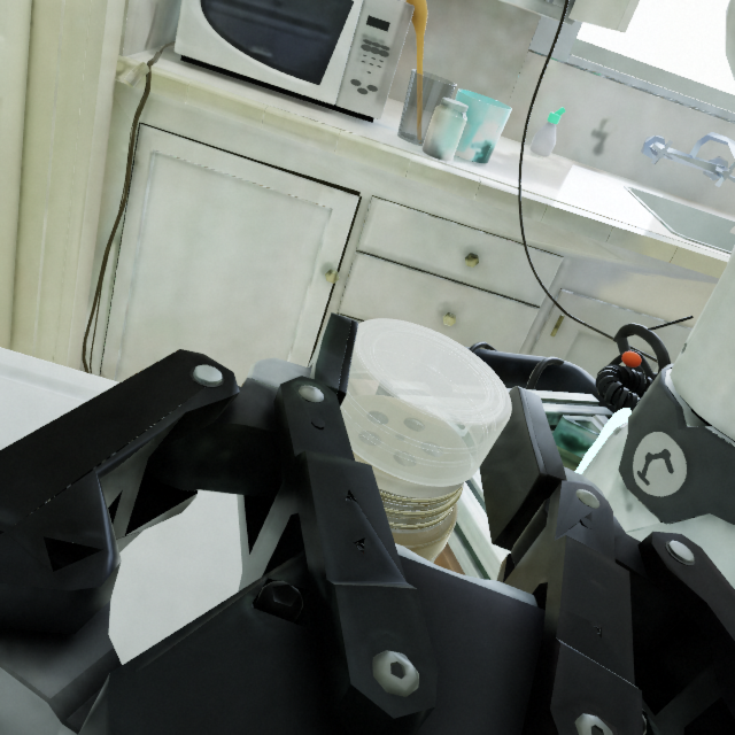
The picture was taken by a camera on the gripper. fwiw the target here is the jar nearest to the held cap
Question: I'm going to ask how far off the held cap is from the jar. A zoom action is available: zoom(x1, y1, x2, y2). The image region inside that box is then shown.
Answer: zoom(290, 330, 550, 590)
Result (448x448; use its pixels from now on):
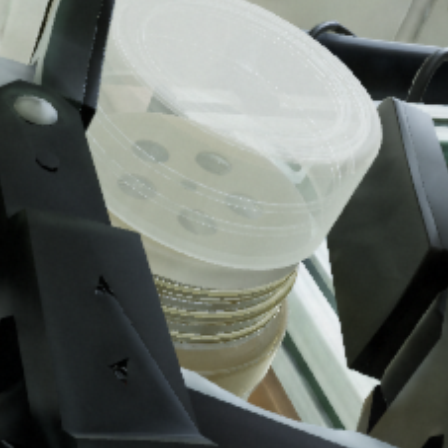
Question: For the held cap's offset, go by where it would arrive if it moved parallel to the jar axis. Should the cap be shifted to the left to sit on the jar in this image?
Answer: No
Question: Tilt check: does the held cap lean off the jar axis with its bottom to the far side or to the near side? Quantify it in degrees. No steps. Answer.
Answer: 0°
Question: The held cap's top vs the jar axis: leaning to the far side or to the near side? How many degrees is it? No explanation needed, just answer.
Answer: 0°
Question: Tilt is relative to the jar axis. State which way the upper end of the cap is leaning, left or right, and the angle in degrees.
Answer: Right, 6 degrees
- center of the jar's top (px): (189, 183)
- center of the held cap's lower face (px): (192, 162)
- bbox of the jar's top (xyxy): [63, 108, 312, 272]
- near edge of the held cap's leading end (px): (160, 244)
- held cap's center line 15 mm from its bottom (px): (235, 82)
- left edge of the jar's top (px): (66, 135)
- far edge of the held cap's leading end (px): (217, 97)
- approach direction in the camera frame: [-0.28, 0.84, 0.46]
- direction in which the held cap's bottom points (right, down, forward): [-0.38, 0.79, 0.48]
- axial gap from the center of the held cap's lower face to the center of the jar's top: 5 mm
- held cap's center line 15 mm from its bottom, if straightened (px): (224, 77)
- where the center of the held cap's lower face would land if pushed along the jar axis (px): (182, 187)
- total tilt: 6°
